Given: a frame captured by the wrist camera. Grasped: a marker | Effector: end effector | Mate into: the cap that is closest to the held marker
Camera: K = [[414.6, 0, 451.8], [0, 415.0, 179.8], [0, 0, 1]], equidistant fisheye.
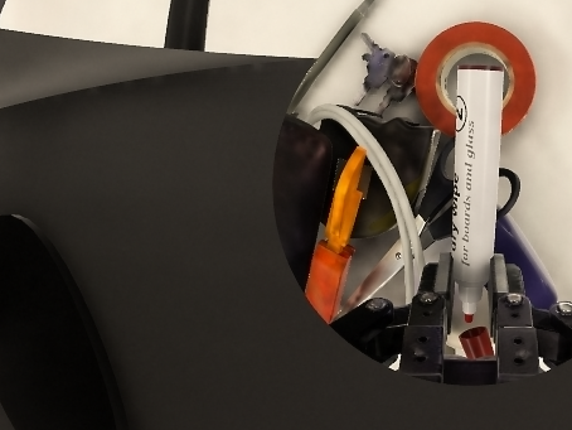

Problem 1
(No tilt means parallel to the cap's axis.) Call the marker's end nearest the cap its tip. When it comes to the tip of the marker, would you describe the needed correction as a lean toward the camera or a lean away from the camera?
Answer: Toward
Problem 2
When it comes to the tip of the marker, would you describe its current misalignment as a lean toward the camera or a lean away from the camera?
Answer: Away
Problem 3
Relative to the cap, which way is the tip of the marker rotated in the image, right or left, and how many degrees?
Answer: Left, 18 degrees
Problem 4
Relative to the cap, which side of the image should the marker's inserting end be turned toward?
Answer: Right
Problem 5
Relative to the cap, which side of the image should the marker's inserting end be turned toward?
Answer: Right
